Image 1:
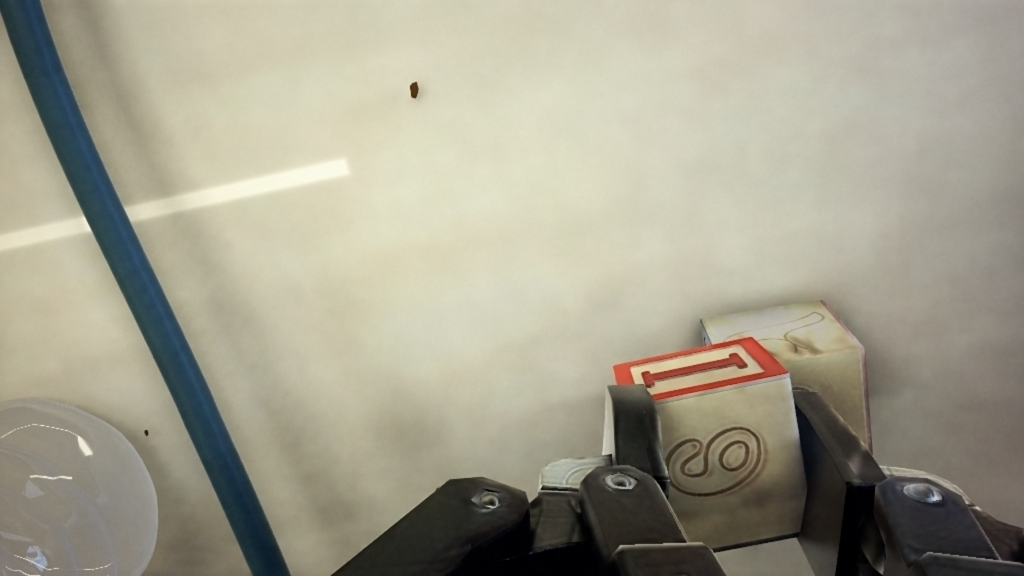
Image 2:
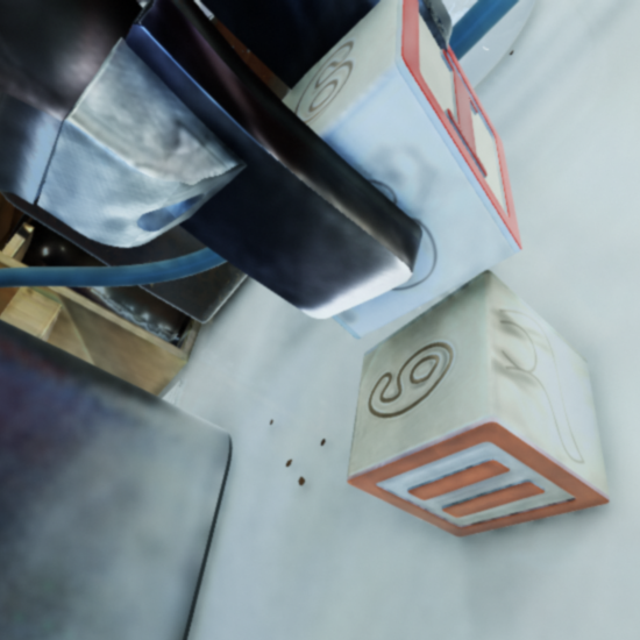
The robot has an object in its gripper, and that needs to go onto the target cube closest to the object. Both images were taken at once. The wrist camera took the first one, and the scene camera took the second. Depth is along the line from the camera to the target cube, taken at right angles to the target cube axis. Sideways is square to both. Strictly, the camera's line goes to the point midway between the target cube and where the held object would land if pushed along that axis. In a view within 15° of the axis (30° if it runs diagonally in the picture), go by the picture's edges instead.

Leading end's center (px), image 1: (693, 419)
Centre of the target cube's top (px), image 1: (799, 422)
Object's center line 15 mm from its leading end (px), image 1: (707, 443)
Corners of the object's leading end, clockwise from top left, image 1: (611, 362), (751, 336), (775, 475), (638, 499)
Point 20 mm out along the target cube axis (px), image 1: (828, 468)
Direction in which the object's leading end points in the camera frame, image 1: [0.04, -0.16, 0.99]
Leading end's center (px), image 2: (429, 244)
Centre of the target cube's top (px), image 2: (412, 379)
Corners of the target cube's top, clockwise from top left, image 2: (362, 353), (488, 266), (494, 420), (343, 483)
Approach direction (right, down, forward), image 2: [0.77, 0.41, 0.48]
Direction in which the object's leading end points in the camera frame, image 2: [0.68, 0.43, 0.59]
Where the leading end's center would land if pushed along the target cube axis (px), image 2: (449, 263)
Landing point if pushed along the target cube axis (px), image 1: (689, 407)
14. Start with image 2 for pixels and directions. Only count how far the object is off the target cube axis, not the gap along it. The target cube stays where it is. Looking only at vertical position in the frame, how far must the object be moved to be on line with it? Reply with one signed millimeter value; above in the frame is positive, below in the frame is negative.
-18.7 mm
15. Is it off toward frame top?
Yes
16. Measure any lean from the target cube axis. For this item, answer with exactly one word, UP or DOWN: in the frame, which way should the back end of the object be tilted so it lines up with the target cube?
DOWN
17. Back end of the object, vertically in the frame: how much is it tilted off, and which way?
6°, up
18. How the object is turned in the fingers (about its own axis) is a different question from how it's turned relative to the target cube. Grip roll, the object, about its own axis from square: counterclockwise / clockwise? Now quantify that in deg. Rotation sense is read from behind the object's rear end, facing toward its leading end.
13° counterclockwise
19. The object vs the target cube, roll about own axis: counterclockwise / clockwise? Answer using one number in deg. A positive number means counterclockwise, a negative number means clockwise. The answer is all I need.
+2
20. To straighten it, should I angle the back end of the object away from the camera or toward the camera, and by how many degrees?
Away from the camera, 6 degrees
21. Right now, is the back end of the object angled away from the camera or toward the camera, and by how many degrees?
Toward the camera, 6 degrees
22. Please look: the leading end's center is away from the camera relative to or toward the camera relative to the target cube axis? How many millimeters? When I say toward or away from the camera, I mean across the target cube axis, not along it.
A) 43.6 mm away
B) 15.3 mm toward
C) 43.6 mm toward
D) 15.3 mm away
D
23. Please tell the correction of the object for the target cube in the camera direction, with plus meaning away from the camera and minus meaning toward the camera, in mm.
-15.3 mm
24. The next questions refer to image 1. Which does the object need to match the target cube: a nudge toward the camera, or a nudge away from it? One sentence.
It needs a nudge away from the camera.
